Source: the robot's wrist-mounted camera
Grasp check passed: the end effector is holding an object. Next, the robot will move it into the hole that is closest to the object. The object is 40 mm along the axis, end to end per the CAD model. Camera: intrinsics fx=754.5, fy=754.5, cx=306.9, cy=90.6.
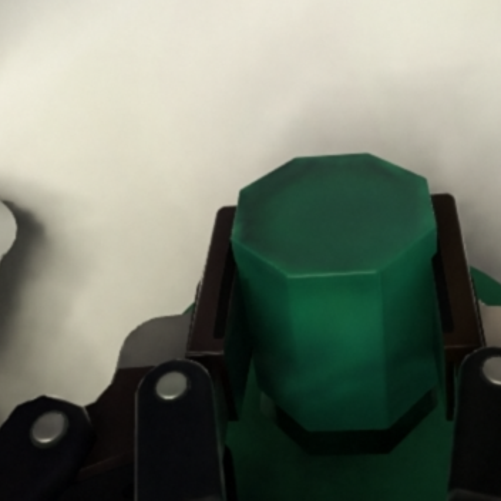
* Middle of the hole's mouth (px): (347, 378)
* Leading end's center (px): (346, 356)
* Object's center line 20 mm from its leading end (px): (338, 284)
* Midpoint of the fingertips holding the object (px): (338, 230)
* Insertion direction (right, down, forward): [0.10, 0.88, 0.46]
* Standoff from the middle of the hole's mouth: 9.7 mm
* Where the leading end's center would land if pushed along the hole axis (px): (349, 388)
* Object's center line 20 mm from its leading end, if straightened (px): (338, 285)
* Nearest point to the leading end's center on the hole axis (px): (343, 346)
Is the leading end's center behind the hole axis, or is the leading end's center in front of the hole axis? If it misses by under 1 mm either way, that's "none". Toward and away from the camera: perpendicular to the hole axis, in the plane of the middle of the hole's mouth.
In front
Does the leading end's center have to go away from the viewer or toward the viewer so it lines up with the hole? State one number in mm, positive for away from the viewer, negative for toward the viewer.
3.0
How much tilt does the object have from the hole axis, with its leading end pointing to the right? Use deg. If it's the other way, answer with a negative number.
0
